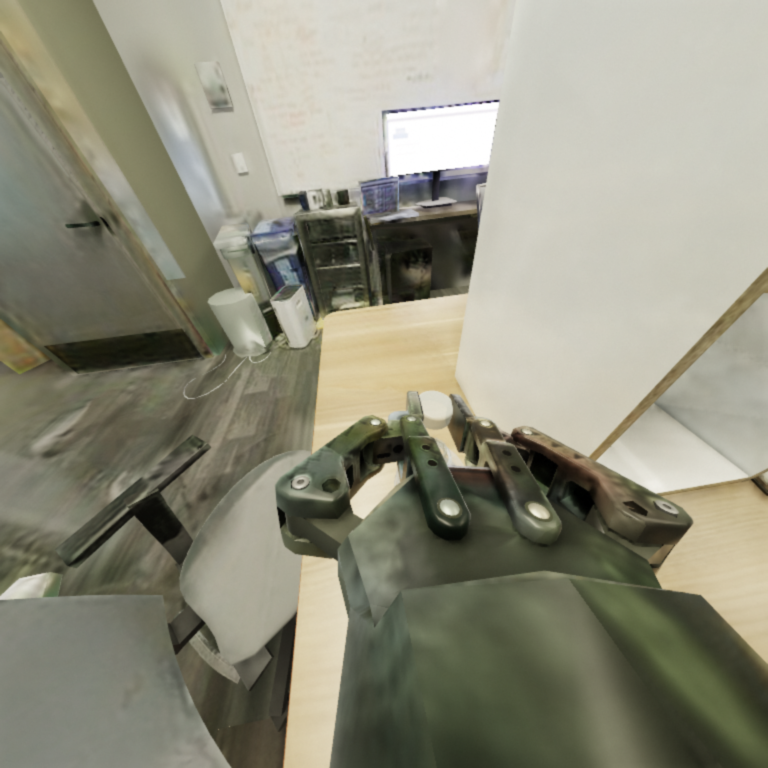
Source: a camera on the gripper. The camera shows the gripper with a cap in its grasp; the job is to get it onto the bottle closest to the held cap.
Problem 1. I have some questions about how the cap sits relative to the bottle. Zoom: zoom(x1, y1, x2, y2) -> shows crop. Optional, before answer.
zoom(370, 390, 470, 490)
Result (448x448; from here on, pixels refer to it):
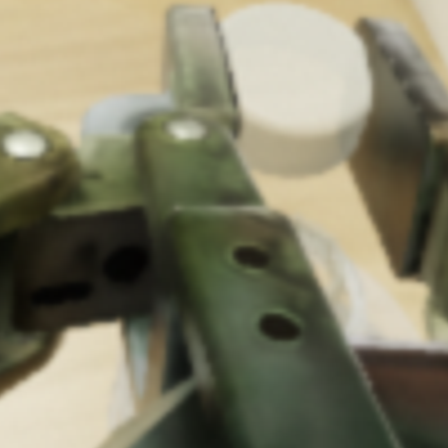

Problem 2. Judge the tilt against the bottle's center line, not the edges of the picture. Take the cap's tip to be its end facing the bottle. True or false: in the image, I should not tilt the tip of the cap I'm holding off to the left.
True

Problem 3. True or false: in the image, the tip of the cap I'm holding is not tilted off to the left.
False

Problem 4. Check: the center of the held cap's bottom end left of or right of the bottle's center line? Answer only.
left

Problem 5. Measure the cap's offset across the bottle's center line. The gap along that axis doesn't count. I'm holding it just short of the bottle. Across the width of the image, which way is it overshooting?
To the left.

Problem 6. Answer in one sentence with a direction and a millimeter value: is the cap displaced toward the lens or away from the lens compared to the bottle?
It is displaced 3 mm away from the lens.

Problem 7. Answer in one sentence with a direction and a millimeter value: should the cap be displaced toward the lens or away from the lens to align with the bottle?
It should be displaced 3 mm toward the lens.
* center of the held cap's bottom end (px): (278, 108)
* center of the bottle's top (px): (286, 259)
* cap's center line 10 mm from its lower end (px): (290, 66)
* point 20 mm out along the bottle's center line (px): (295, 190)
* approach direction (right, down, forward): [0.07, 0.73, 0.68]
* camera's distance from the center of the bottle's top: 19.8 cm
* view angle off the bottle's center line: 33 degrees
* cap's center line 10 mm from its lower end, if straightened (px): (283, 64)
